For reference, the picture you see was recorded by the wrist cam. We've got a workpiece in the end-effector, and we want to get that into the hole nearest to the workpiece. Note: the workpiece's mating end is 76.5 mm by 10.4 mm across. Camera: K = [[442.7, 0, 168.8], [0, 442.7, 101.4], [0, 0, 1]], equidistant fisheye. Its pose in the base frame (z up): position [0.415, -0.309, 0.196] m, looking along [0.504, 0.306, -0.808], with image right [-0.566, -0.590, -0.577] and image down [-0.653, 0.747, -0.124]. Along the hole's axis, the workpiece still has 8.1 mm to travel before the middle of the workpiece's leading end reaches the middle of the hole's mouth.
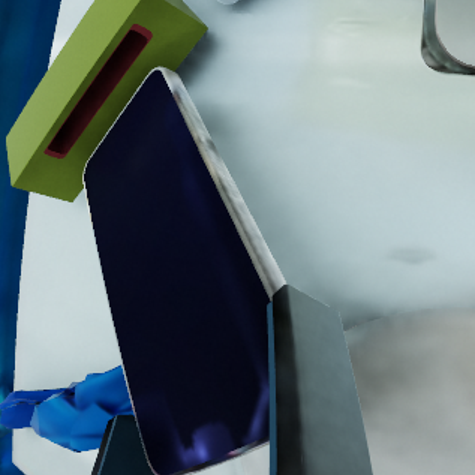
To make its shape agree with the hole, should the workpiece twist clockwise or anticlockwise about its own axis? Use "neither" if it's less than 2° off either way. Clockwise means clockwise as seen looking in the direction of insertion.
Clockwise

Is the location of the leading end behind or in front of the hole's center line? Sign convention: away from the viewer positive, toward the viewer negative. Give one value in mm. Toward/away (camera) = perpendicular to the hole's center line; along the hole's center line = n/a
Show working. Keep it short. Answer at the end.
Leading end at [124, 121], hole at [95, 96]
Gap along the axis ≈ 8.1 mm
Pushed straight in, it lands at [120, 111]
Its miss has a component of 23.1 px away from the viewer
Scale that way ≈ 1.56 px/mm
Offset = 23.1 / 1.56 = 14.8 mm
Final answer: 14.8

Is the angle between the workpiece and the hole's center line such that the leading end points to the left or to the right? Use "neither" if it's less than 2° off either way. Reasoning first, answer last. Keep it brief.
Leading end at [124, 121]
50 mm back along its center line: [147, 195]
If it were straight, that would be at [157, 193]
The difference has a component of 9.8 px to the left
At about 2.4 px/mm, that's 9.8 / 2.4 = 4.1 mm
Its back end leans asin(4.1 / 50) = 5° that way, so its leading end points to the right
Final answer: Right

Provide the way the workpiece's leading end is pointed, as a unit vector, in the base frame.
[0.92, -0.05, -0.39]

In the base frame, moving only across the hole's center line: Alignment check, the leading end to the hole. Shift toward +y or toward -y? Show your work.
Move to the right ≈ -8.8 mm, along [-0.20, -0.79, -0.58]
Move away from the viewer ≈ -14.8 mm, along [-0.26, 0.62, -0.74]
y: -8.8 × -0.79 + -14.8 × 0.62 = -2.2 mm
Final answer: -y

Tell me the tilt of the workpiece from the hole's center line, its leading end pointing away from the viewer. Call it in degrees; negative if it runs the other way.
1

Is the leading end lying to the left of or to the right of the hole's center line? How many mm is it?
8.8 mm right

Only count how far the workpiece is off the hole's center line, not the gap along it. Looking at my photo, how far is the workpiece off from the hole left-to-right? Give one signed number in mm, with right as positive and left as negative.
+8.8 mm

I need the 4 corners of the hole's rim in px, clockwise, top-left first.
[131, 28], [150, 38], [65, 155], [46, 149]

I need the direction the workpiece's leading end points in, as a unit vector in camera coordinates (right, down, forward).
[-0.27, -0.59, 0.76]

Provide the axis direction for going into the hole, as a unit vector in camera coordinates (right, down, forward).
[-0.35, -0.58, 0.74]

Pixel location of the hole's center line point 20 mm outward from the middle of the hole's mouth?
[104, 121]
